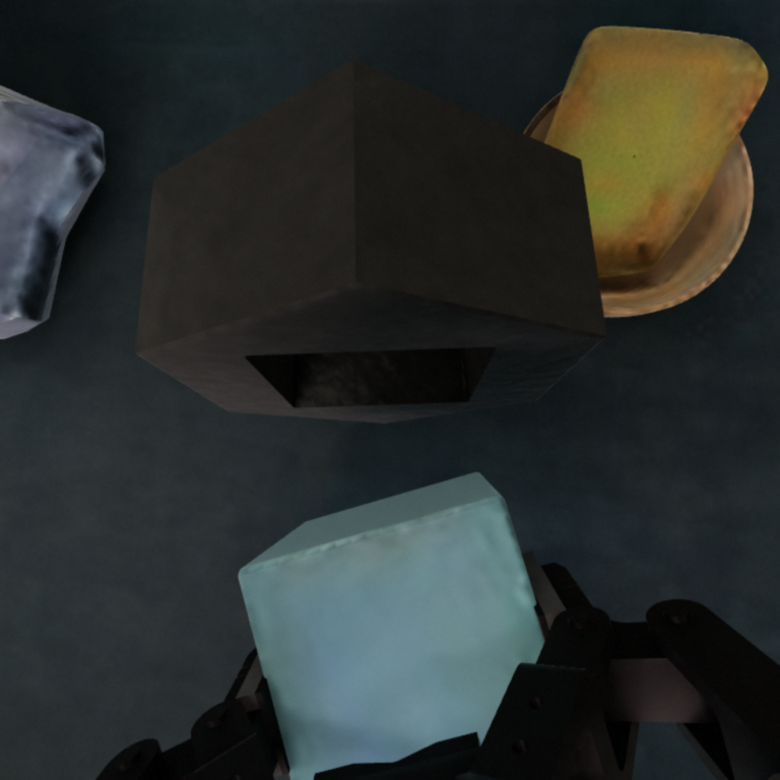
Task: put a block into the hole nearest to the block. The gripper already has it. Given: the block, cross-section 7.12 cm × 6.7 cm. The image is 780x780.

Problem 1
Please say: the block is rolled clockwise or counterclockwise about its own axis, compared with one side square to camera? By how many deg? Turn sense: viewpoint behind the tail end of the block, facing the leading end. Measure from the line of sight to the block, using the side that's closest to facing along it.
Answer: counterclockwise, 8.7°

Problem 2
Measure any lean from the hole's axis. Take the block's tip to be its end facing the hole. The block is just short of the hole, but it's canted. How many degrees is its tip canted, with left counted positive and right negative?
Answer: +15.2°

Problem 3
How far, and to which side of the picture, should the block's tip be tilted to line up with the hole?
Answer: 15.2° to the right

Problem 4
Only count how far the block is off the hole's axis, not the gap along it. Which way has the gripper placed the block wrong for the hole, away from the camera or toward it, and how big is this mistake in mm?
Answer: Toward the camera, 3.9 mm.

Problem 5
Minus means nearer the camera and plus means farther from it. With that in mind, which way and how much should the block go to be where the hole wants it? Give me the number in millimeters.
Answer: +3.9 mm

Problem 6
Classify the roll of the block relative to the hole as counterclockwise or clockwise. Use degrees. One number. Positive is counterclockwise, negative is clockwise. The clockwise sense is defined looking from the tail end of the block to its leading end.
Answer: +5.2

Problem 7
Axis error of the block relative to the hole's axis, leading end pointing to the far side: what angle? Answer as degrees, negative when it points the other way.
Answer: -8.6

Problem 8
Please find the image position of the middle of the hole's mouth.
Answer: (376, 383)

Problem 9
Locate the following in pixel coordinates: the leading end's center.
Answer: (380, 510)

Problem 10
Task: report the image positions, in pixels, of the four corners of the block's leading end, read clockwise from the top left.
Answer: (234, 570), (303, 521), (479, 470), (503, 493)

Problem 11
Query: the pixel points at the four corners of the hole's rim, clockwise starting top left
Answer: (243, 355), (497, 346), (468, 402), (293, 407)

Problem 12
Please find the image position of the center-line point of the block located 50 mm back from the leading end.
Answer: (426, 669)

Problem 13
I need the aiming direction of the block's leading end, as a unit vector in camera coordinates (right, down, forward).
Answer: [-0.29, -0.95, 0.10]

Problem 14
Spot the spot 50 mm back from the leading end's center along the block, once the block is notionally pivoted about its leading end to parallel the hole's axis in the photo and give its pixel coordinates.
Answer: (384, 686)

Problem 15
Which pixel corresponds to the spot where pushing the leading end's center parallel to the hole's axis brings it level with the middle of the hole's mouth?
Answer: (377, 380)

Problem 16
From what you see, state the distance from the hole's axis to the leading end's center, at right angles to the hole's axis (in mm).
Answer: 4.0 mm
